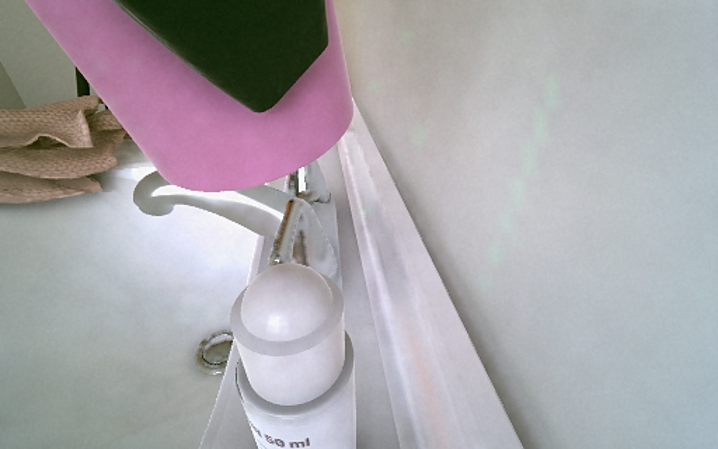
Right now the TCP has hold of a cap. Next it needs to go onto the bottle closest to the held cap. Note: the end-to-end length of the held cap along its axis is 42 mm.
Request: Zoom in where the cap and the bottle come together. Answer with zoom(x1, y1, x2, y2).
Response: zoom(90, 30, 440, 380)
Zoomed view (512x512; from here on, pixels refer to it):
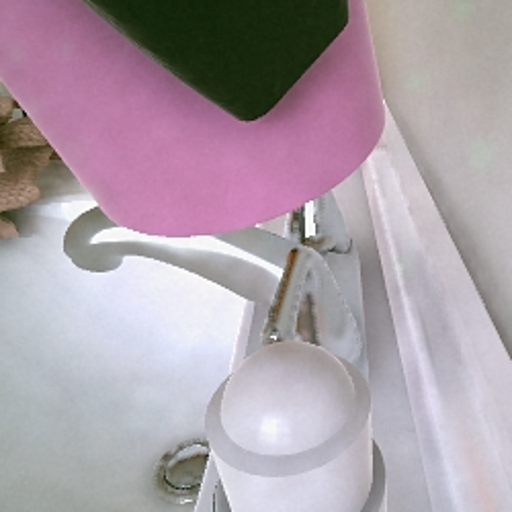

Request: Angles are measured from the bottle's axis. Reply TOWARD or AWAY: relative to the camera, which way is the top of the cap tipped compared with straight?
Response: TOWARD

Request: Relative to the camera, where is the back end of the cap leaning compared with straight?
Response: Toward the camera

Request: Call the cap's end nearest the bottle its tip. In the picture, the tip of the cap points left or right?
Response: right

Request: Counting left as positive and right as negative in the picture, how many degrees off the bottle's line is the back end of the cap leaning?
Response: 13.3°
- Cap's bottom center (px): (244, 140)
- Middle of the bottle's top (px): (283, 359)
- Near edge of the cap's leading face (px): (265, 223)
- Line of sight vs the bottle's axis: 47.5°
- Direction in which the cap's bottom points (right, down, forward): [0.15, 0.66, 0.74]
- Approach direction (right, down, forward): [-0.01, 0.82, 0.57]
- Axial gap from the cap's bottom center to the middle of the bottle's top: 38.0 mm
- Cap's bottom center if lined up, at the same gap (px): (246, 140)
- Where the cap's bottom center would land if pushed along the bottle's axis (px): (281, 358)
